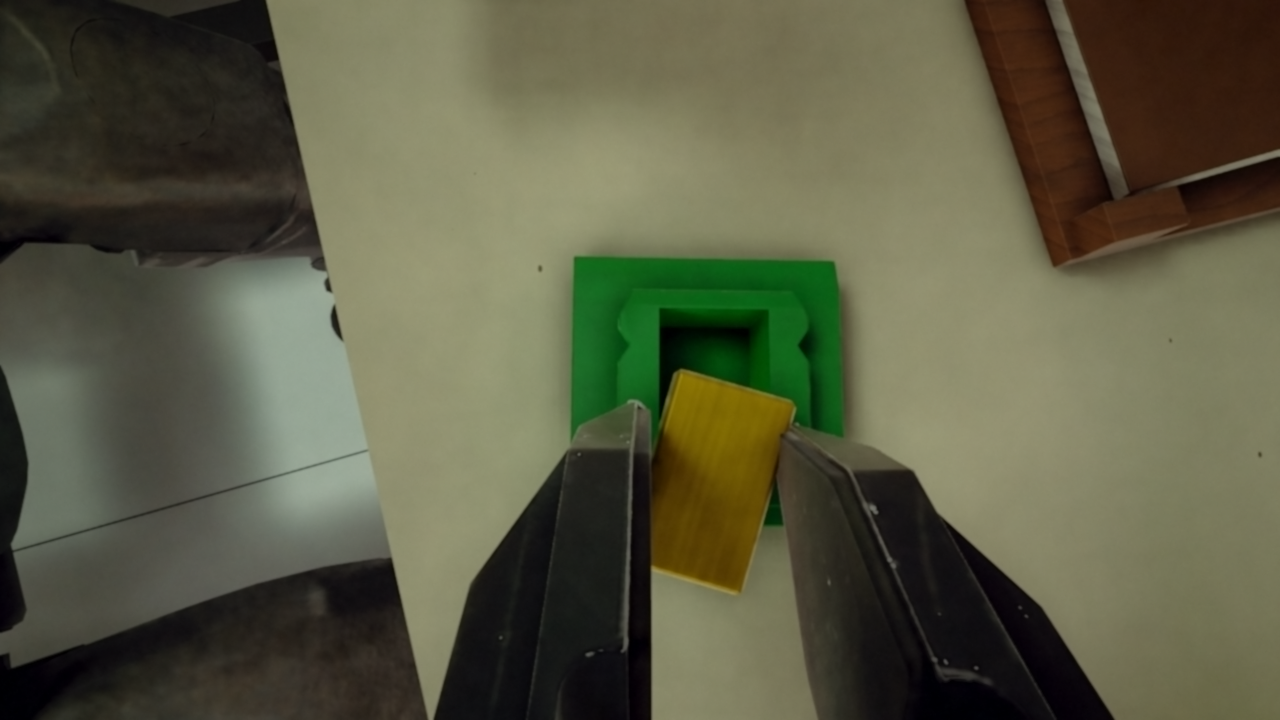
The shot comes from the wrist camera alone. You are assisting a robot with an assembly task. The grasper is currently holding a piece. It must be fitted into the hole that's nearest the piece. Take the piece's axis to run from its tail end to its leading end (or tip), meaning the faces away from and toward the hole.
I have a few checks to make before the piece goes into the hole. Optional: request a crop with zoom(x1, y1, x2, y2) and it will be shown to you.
zoom(430, 130, 1020, 720)
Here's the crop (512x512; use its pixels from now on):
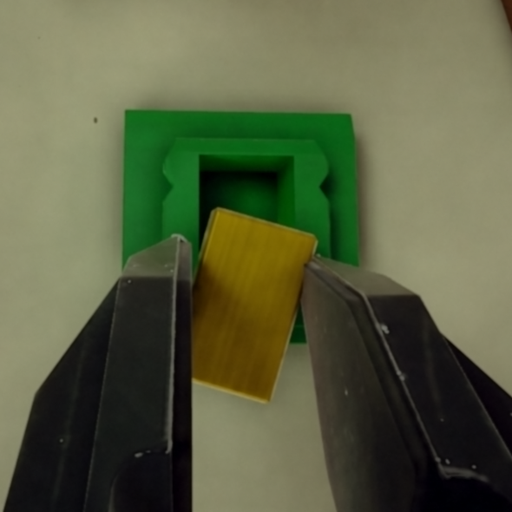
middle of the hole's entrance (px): (247, 230)
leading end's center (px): (237, 294)
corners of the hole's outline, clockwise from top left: (198, 153), (294, 155), (297, 308), (197, 308)
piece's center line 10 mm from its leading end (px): (241, 302)
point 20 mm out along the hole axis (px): (266, 217)
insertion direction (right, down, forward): [-0.05, 0.14, 0.99]

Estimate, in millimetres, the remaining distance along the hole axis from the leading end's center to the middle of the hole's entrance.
Hard to tell when looking along the axis: about 0 to 14 mm. A look from the side would help.
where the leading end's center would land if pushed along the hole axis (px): (232, 294)

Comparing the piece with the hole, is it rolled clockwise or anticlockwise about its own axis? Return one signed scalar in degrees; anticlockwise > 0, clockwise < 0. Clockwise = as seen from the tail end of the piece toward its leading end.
-16

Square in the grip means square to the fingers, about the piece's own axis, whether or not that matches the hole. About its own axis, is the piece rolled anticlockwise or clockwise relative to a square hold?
clockwise

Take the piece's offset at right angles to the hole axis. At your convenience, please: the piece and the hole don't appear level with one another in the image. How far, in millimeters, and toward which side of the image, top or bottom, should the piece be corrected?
Toward the top, 11.4 mm

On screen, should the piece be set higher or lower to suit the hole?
higher

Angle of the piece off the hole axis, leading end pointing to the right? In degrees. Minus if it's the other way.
4

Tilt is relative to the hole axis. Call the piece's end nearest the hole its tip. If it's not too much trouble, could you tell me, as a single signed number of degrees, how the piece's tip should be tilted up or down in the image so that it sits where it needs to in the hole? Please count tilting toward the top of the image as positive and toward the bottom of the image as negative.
-8°

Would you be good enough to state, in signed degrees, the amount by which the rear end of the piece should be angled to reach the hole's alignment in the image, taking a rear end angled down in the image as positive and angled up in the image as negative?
-8°
